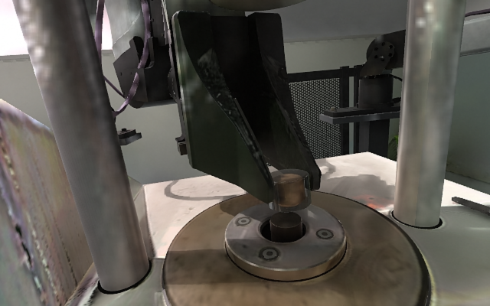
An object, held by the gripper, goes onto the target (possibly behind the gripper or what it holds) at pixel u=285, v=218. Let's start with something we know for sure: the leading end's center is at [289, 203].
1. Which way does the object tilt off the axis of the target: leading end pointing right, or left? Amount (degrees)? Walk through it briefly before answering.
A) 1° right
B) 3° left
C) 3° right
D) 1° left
Leading end at [289, 203]
10 mm back along its center line: [287, 186]
If it were straight, that would be at [288, 186]
The difference has a component of 1.0 px left
At about 1.82 px/mm, that's 1.0 / 1.82 = 0.5 mm
Its back end leans asin(0.5 / 10) = 3° that way, so its leading end points right
Final answer: C
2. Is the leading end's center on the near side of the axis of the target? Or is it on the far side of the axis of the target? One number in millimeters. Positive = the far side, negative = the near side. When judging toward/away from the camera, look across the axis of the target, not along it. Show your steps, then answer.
Leading end at [289, 203], target at [285, 218]
Gap along the axis ≈ 10.4 mm
Pushed straight on, it lands at [290, 219]
Its miss has a component of 0.9 px to the near side
Scale that way ≈ 0.92 px/mm
Offset = 0.9 / 0.92 = 1.0 mm
Final answer: -1.0
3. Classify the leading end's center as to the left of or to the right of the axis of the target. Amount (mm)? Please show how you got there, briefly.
Leading end at [289, 203], target at [285, 218]
Gap along the axis ≈ 10.4 mm
Pushed straight on, it lands at [290, 219]
Its miss has a component of 4.4 px right
Scale that way ≈ 1.75 px/mm
Offset = 4.4 / 1.75 = 2.5 mm
Final answer: 2.5 mm right
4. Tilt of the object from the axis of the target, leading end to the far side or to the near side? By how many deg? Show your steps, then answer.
Leading end at [289, 203]
10 mm back along its center line: [287, 186]
If it were straight, that would be at [288, 186]
The difference has a component of 0.5 px to the far side
At about 0.72 px/mm, that's 0.5 / 0.72 = 0.7 mm
Its back end leans asin(0.7 / 10) = 4° that way, so its leading end points to the near side
Final answer: 4° to the near side
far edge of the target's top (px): [285, 210]
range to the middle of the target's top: 14.6 cm
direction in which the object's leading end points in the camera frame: [0.14, 0.97, 0.18]
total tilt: 5°
